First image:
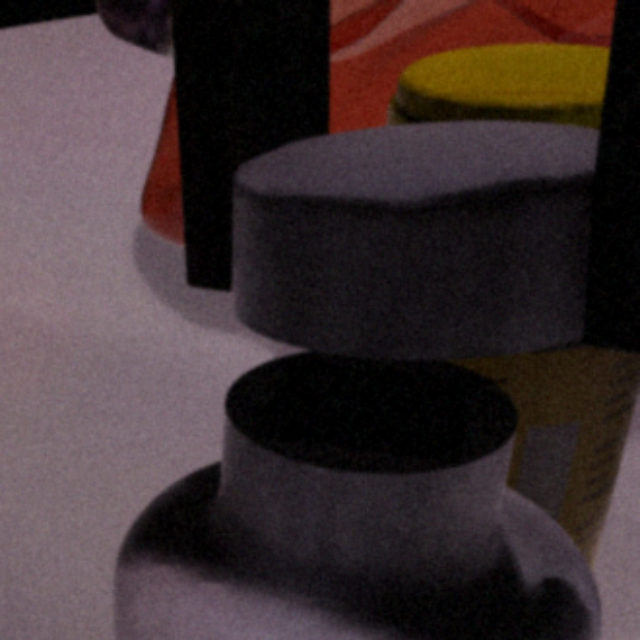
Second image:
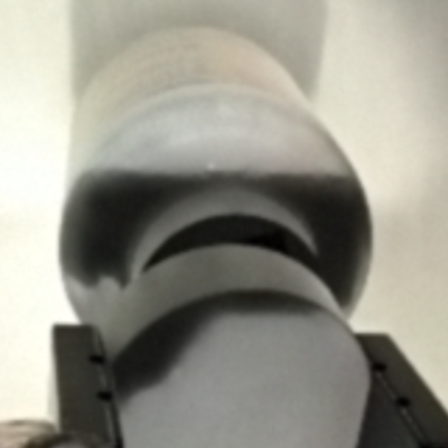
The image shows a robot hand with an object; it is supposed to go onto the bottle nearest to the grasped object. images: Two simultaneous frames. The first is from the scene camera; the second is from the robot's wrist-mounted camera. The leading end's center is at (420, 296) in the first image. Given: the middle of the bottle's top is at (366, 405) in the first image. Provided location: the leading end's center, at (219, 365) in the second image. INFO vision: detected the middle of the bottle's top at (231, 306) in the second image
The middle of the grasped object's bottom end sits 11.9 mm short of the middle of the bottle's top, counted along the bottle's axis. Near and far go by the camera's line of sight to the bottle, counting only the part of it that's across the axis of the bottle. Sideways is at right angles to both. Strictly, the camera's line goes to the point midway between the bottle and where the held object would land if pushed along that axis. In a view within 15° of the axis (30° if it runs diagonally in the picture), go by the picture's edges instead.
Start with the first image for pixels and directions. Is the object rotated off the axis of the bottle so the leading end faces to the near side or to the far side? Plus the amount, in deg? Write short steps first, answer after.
If it were straight, the object would be seen about 68° from end-on
It's seen about 72° from end-on
Its rear end leans 72 - 68 = 4° to the far side, so its leading end points to the near side
So: near side, 4°
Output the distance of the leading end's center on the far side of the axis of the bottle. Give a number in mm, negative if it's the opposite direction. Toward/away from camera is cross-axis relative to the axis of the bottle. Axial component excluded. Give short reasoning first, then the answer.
The first image: leading end at (420, 296), bottle at (366, 405)
The second image: leading end at (219, 365), bottle at (231, 306)
Let g be the gap along the axis, d the offset away from the first image's camera, and s the offset to the right in the first image
s ≈ 4.0 mm
In the first image it looks 12.0 mm out along the axis: 0.89 g + 0.45 d - 0.01 s = 12.0
In the second image it looks 8.0 mm out along the axis: 0.42 g + 0.9 d + 0.06 s = 8.0
Solving: g = 12.0 mm, d = 3.0 mm
So: 3.0
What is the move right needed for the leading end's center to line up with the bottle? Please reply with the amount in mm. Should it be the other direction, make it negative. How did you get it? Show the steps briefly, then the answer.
Leading end at (420, 296), bottle at (366, 405)
Gap along the axis ≈ 11.9 mm
Pushed straight on, it lands at (406, 396)
Its miss has a component of 38.1 px right
Scale that way ≈ 9.51 px/mm
Offset = 38.1 / 9.51 = 4.0 mm
So: -4.0
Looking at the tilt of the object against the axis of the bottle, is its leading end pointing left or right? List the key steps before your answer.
Leading end at (420, 296)
10 mm back along its center line: (427, 202)
If it were straight, that would be at (434, 205)
The difference has a component of 6.5 px left
At about 10.41 px/mm, that's 6.5 / 10.41 = 0.6 mm
Its rear end leans asin(0.6 / 10) = 3° that way, so its leading end points right
So: right
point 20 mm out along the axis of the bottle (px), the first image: (388, 231)
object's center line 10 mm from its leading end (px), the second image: (231, 400)
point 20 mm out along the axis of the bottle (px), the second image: (245, 364)
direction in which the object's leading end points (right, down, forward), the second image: [-0.03, -0.33, 0.94]
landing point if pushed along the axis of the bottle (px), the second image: (212, 331)
